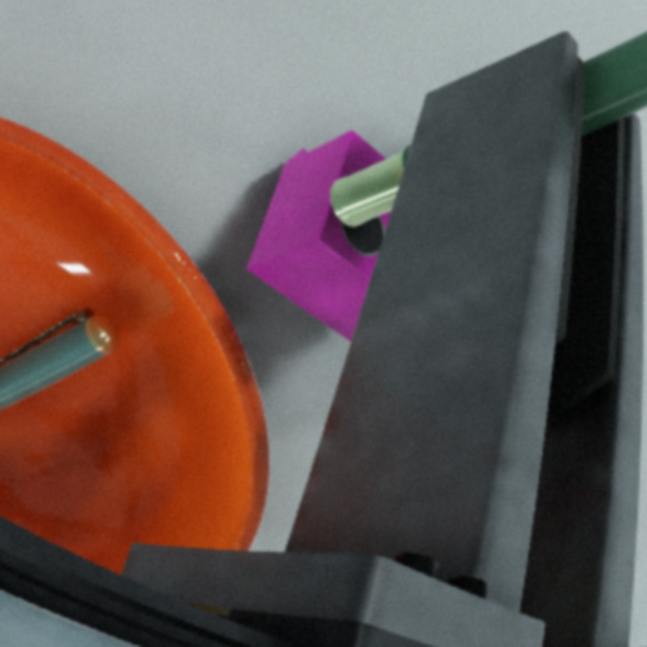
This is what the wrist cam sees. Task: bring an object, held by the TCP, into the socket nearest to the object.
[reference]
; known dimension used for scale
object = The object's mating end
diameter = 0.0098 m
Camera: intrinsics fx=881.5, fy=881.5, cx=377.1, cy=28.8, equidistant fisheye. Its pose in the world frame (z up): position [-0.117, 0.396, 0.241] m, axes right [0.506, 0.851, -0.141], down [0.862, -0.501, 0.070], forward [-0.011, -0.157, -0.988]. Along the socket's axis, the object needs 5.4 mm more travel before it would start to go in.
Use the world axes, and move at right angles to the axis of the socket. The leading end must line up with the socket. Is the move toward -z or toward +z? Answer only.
-z
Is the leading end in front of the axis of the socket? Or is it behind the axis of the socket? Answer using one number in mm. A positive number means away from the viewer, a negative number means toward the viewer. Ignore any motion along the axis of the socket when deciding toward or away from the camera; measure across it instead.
-8.4
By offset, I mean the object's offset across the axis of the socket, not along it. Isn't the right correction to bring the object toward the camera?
No
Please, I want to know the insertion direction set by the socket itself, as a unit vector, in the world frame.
[0.00, -0.90, -0.43]
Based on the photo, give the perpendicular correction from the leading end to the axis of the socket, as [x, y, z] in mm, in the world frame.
[7.4, 3.0, -6.3]
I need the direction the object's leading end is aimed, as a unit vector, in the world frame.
[-0.02, -0.93, -0.37]
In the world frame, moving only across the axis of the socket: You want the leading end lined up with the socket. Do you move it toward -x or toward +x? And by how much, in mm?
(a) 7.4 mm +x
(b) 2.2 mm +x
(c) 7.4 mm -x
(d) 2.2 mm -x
a
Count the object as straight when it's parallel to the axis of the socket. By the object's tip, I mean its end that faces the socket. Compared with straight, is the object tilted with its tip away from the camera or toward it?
It's tilted with its tip toward the camera.
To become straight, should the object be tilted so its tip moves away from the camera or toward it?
It should be tilted so its tip moves away from the camera.
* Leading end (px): [345, 203]
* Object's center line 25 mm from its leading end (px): [445, 160]
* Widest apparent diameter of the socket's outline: 56 px
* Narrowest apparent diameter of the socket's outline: 37 px
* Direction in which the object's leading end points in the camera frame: [-0.75, 0.42, 0.51]
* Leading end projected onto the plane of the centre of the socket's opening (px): [327, 211]
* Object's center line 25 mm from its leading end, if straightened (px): [440, 161]
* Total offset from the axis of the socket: 10.2 mm
